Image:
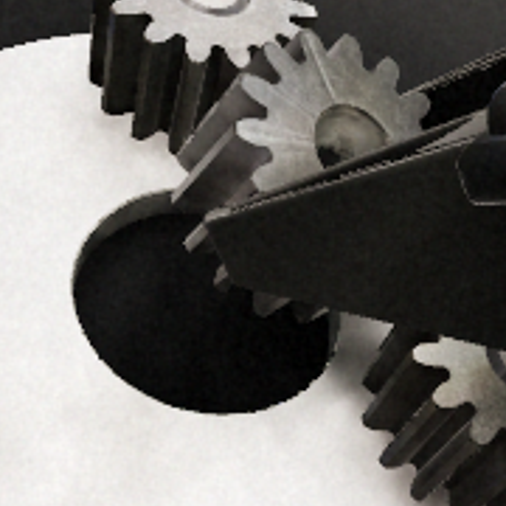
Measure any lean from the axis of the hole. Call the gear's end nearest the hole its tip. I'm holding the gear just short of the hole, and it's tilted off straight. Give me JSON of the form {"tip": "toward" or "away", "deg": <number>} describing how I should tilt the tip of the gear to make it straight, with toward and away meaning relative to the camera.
{"tip": "toward", "deg": 9}
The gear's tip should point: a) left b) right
b
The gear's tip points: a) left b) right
a
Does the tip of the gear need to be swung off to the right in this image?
Yes.
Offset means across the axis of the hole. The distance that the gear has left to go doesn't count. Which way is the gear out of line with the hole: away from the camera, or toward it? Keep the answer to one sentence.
It is out of line away from the camera.
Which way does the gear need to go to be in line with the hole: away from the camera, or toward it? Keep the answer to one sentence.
It needs to go toward the camera.
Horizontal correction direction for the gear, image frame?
left
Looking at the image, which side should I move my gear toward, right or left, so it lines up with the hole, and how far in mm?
Left, 6.6 mm
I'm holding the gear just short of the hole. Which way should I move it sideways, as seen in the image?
Left.
